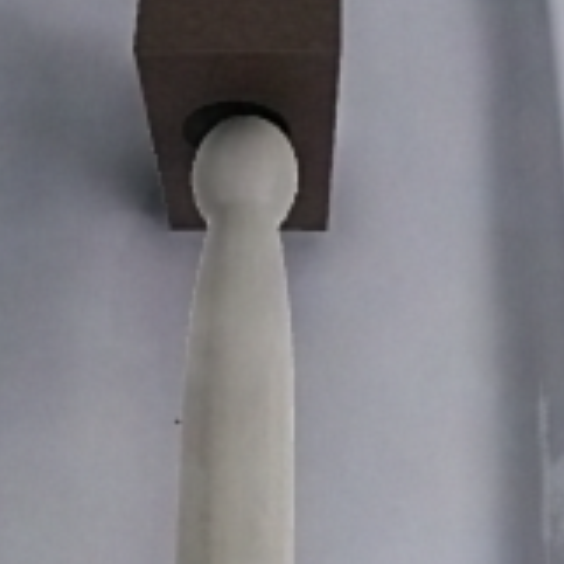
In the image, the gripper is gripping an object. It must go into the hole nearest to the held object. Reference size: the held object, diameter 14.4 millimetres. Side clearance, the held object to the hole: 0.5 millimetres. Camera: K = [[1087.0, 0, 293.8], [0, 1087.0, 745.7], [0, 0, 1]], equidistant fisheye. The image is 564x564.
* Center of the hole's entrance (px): (235, 131)
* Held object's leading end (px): (246, 123)
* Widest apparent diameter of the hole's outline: 107 px
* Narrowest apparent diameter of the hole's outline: 58 px
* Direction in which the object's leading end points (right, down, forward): [0.01, -1.00, 0.10]
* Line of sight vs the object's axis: 51.5°
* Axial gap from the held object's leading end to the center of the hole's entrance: 1 mm
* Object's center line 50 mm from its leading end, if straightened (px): (235, 450)
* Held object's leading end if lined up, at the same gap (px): (235, 135)
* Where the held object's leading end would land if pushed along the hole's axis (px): (247, 119)

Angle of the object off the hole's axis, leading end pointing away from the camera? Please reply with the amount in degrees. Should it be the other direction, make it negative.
3.5

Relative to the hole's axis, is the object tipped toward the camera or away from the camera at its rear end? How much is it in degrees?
Toward, 3.5°

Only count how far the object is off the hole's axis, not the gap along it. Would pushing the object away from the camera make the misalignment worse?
No

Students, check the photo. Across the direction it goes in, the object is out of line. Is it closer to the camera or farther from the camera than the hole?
Closer
